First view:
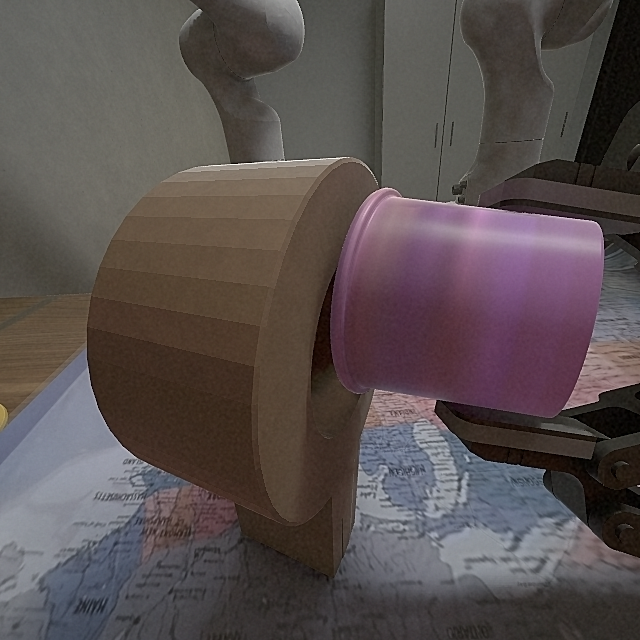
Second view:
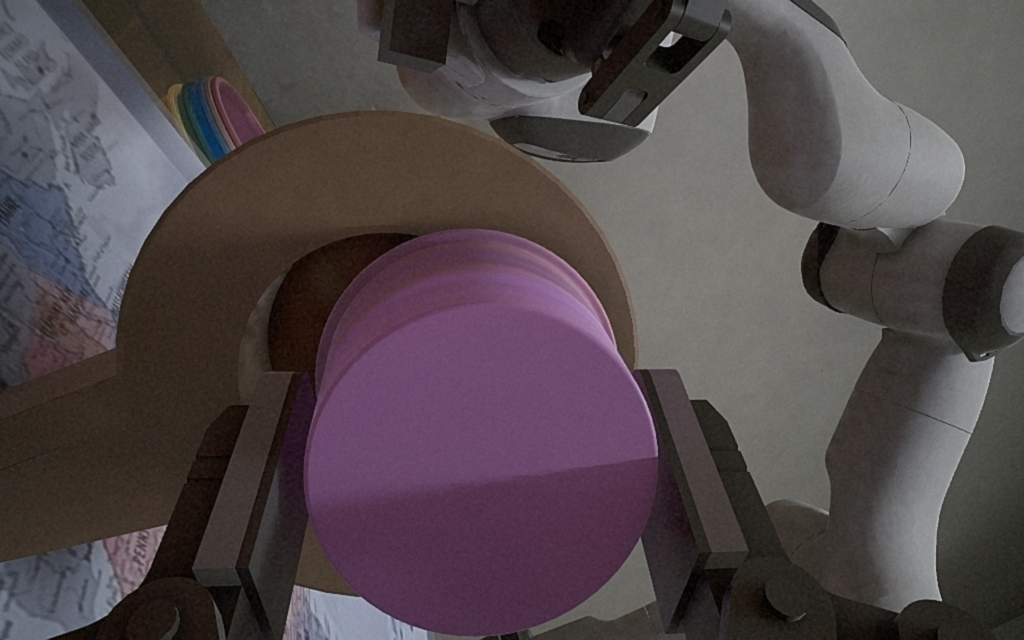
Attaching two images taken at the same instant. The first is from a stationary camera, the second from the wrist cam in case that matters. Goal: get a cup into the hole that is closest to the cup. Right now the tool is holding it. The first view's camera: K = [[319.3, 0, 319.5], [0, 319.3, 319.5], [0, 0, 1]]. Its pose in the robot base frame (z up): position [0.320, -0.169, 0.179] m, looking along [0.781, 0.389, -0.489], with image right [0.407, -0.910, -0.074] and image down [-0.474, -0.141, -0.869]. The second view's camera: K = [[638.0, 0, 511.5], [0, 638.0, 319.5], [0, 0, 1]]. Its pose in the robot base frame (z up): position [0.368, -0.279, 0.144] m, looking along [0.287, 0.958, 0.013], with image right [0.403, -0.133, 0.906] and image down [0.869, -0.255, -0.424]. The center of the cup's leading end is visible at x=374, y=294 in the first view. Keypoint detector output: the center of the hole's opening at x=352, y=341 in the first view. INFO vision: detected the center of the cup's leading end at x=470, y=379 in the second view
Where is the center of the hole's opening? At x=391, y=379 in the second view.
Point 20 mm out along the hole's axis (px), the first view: x=407, y=351
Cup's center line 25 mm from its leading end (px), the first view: x=451, y=305
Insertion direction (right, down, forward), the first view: [-0.91, -0.14, 0.39]
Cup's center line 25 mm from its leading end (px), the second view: x=476, y=414
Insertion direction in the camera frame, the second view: [-0.13, -0.26, 0.96]
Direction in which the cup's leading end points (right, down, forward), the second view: [-0.11, -0.18, 0.98]
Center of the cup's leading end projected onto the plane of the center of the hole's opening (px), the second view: x=468, y=369
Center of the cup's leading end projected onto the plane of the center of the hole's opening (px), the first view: x=356, y=292

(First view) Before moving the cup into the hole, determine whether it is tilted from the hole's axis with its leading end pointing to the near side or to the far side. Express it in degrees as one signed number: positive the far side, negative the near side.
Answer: 4

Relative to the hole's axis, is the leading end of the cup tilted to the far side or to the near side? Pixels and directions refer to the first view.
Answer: Far side

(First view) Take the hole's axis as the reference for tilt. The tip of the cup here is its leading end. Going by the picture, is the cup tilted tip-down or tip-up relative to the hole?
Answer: tip-up

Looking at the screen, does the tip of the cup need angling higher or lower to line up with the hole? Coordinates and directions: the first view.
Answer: Lower

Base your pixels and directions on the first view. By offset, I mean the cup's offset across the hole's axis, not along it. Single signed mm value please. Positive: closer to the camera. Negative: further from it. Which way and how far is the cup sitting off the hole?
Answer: 4

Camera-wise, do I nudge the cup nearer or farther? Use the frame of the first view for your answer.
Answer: farther

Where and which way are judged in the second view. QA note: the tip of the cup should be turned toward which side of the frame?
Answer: Left

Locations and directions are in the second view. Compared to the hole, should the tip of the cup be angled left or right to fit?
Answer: Left.
